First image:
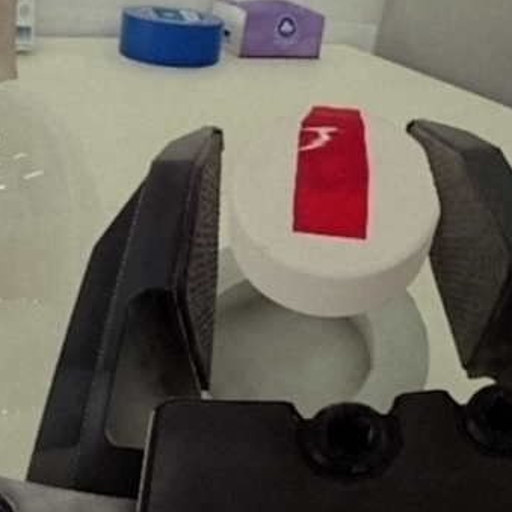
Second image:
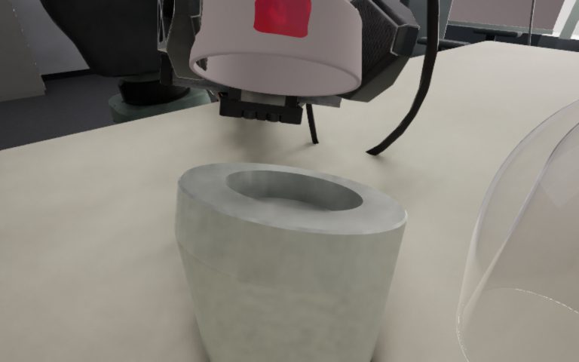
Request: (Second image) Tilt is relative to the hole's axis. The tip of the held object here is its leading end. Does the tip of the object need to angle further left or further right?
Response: Further left
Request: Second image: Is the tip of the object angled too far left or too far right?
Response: Too far right
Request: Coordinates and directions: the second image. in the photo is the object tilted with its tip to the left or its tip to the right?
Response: right
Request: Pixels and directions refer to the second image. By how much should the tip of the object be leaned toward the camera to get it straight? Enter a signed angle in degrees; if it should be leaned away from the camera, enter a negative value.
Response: -8.3°
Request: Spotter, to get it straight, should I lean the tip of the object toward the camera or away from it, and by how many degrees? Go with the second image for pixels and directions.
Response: Away from the camera, 8.3°
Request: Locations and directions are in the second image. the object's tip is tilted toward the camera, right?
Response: yes
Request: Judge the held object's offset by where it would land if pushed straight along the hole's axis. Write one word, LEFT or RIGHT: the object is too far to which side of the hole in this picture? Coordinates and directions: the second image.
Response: LEFT
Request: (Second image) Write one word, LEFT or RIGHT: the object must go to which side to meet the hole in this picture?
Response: RIGHT
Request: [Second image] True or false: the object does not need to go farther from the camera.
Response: False
